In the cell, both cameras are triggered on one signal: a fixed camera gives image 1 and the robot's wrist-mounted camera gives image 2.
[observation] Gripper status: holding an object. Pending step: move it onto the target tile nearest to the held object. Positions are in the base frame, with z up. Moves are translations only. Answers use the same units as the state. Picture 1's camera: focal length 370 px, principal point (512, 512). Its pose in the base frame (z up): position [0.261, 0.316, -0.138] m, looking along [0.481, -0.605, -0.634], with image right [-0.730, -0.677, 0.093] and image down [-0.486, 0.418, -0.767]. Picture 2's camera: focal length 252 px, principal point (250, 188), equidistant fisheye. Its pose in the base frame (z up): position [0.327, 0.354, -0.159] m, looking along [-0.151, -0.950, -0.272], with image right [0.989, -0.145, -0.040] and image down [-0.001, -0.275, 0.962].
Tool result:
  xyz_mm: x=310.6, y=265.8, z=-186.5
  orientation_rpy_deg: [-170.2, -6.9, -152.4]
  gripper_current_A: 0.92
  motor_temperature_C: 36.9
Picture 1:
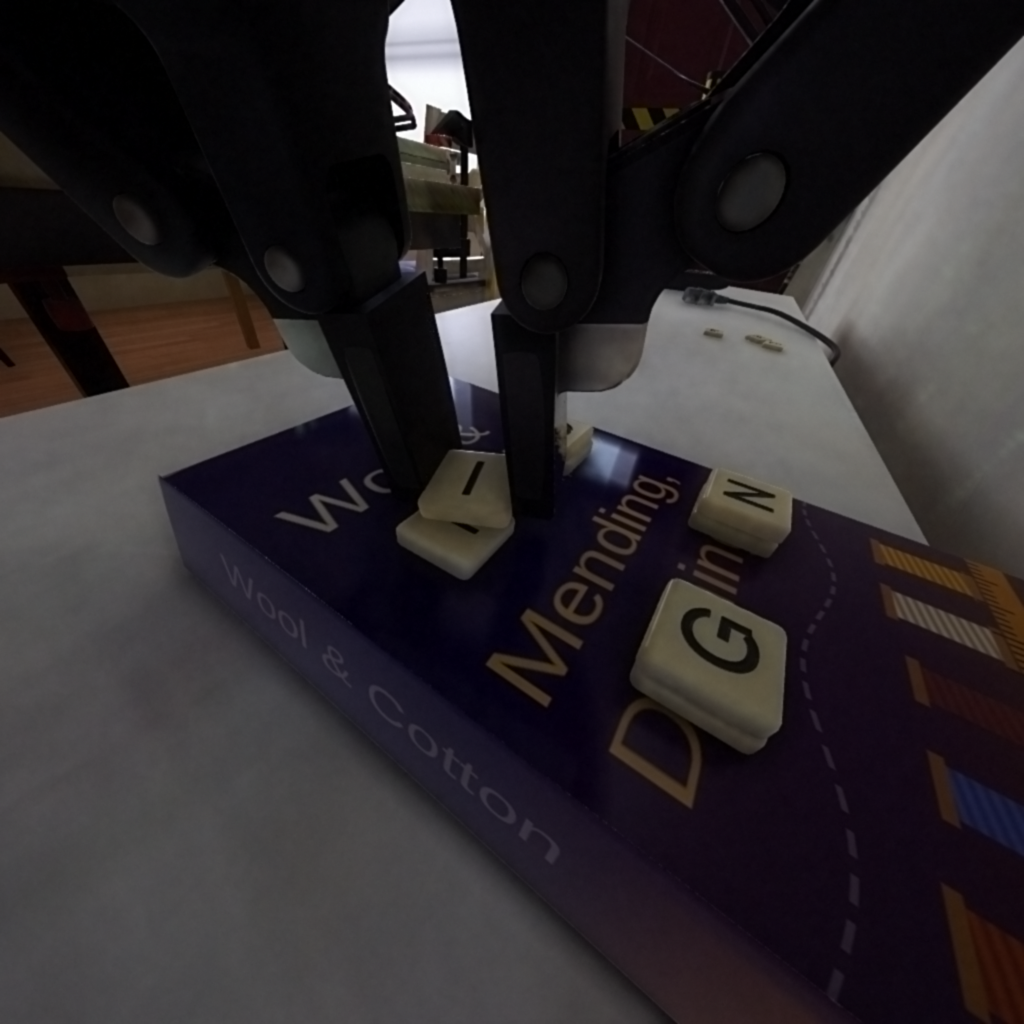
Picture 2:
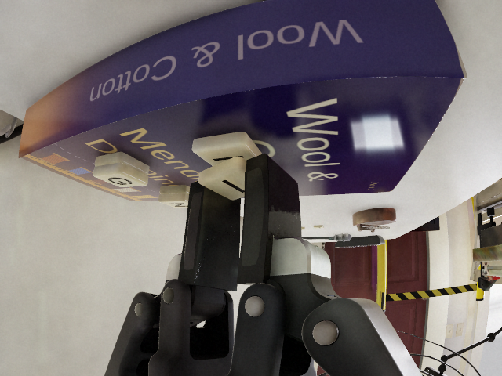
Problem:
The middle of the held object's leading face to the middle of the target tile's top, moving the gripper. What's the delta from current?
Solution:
x=-1.3, y=6.5, z=-4.0
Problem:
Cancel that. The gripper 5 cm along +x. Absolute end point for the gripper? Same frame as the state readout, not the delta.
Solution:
x=360.6, y=265.8, z=-186.5
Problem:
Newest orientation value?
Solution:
[-170.2, -6.9, -152.4]
